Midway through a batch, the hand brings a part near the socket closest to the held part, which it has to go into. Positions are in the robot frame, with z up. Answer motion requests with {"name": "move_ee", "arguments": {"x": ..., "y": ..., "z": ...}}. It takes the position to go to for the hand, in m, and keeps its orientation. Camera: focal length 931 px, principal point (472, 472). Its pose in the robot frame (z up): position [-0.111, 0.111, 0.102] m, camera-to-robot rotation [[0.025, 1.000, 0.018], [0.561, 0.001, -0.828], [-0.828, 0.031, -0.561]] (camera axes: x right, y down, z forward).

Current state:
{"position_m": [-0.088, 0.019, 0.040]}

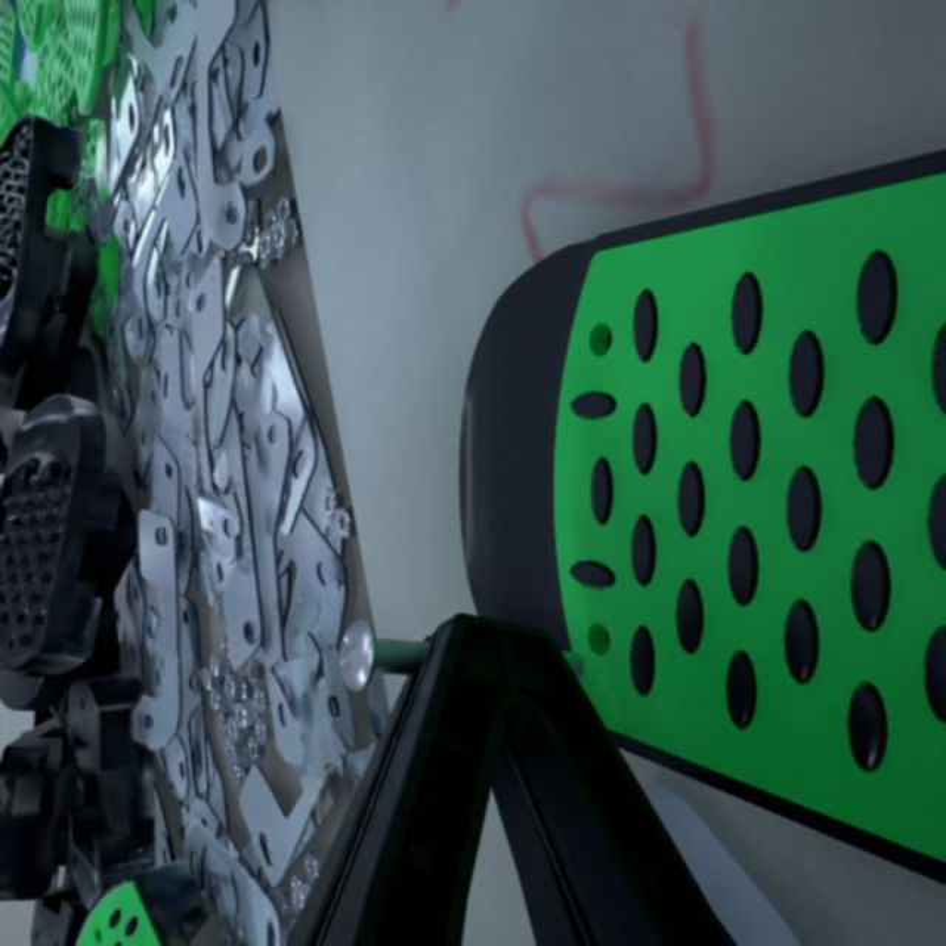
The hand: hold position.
{"name": "move_ee", "arguments": {"x": -0.088, "y": 0.019, "z": 0.040}}
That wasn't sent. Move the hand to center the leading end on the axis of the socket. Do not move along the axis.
{"name": "move_ee", "arguments": {"x": -0.091, "y": 0.018, "z": 0.040}}
